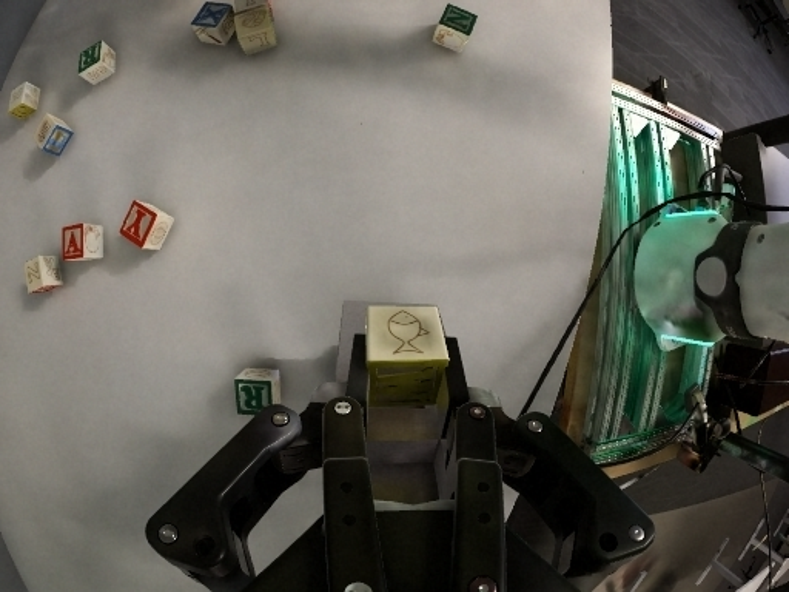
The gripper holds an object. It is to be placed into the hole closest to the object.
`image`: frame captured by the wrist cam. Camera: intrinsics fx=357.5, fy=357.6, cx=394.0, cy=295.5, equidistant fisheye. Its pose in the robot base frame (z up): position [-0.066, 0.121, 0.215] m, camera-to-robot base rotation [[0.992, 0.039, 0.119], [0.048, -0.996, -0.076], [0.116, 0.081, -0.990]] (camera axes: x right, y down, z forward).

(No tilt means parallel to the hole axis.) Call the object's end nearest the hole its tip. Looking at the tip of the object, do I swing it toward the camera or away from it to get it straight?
Toward
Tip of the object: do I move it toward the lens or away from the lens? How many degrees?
Toward the lens, 8°
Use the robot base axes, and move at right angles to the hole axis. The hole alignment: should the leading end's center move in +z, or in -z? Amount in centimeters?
-z, 0.78 cm
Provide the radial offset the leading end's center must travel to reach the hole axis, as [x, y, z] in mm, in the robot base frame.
[1.3, 3.9, -7.8]
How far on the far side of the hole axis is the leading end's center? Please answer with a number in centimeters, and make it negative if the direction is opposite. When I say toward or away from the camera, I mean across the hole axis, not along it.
-0.88
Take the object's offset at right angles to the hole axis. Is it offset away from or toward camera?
Toward
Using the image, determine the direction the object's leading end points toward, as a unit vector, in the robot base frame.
[0.03, -0.83, -0.56]
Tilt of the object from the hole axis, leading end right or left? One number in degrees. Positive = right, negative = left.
0
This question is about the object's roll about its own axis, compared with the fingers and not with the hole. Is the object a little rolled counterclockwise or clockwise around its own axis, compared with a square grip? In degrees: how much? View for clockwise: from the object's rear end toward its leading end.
counterclockwise, 4°
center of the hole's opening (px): (397, 383)
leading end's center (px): (399, 378)
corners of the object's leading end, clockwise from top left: (365, 352), (428, 353), (437, 406), (366, 407)
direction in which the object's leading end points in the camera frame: [-0.08, 0.78, 0.62]
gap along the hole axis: 1.18 cm
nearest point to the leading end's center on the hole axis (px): (400, 365)
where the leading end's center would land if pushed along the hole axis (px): (396, 396)
